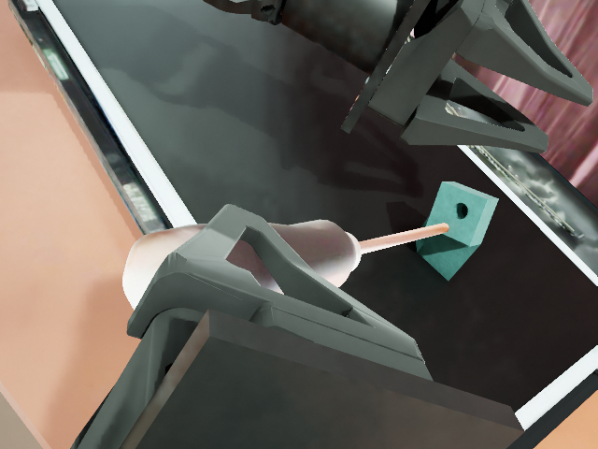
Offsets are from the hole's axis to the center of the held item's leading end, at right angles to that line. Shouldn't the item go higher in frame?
Yes
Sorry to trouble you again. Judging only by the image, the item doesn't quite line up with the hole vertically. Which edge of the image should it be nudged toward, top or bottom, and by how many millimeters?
Top, 8.6 mm
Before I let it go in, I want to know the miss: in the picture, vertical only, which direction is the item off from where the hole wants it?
Down
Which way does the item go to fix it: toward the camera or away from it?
Toward the camera, 9.2 mm.
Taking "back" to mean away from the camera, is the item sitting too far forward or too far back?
too far back
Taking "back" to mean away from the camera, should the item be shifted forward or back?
forward
